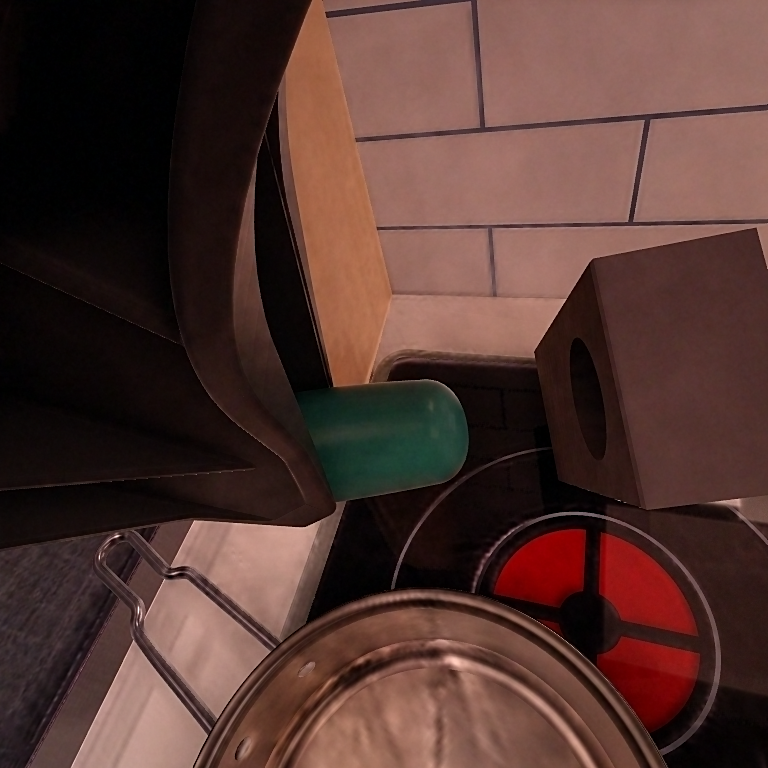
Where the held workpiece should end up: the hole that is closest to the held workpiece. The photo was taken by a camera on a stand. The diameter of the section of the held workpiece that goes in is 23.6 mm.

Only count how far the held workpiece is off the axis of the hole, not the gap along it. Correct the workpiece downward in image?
No

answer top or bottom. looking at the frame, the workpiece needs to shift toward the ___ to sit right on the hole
top

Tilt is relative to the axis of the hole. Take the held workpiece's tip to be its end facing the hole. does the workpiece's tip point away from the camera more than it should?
no

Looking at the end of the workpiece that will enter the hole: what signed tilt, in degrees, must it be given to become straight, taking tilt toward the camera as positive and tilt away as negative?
-3°

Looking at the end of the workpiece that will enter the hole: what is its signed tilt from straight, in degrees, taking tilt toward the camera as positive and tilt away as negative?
3°
